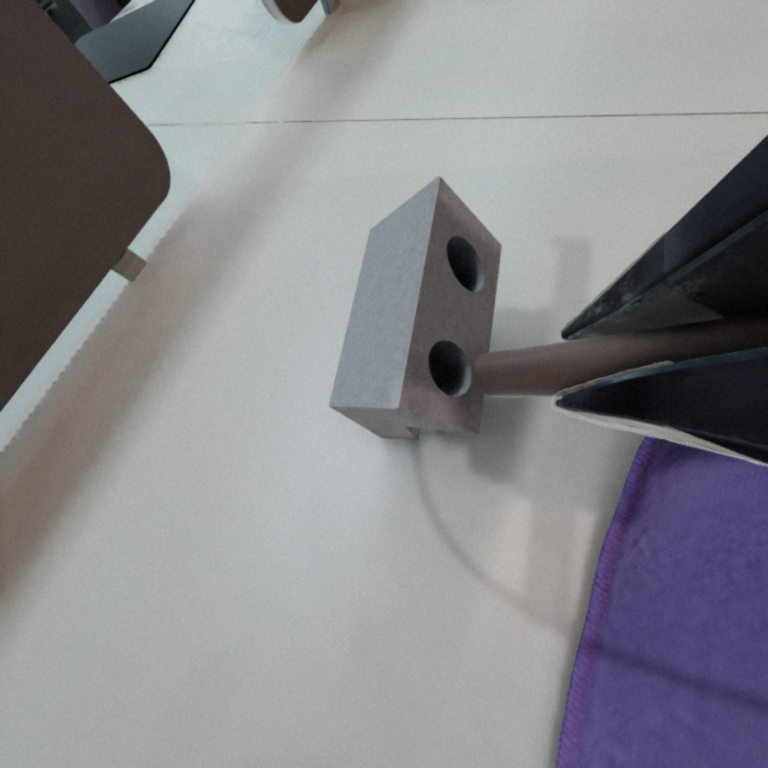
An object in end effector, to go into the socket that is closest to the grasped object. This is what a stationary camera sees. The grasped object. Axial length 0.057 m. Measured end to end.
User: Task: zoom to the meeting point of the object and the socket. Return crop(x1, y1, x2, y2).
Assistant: crop(368, 170, 768, 570)
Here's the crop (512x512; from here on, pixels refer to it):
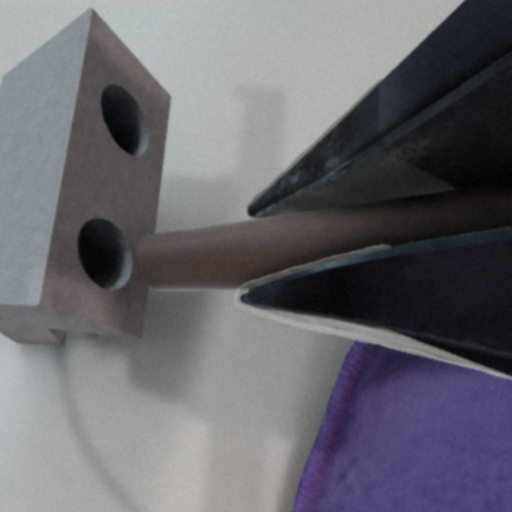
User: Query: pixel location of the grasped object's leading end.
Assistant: [155, 263]
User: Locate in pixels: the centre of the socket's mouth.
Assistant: [107, 254]
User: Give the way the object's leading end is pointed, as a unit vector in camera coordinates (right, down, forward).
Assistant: [-0.62, 0.04, 0.79]
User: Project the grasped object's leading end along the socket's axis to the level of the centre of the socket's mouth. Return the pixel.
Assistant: [131, 264]
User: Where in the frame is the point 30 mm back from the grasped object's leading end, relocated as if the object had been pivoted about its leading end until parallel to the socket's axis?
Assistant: [326, 250]
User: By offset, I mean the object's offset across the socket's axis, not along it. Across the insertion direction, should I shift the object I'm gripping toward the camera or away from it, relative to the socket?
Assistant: I should shift it toward the camera.
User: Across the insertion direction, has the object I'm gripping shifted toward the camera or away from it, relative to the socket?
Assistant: It has shifted away from the camera.
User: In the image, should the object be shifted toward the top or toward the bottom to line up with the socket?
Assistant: Toward the top
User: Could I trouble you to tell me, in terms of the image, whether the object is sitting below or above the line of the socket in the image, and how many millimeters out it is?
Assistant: Below, 3 mm
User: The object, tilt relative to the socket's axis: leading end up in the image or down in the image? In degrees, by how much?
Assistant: 0 degrees
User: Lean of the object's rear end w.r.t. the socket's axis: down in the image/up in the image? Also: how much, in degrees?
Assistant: 0 degrees
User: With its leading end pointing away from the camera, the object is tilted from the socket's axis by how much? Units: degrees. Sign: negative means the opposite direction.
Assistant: 1
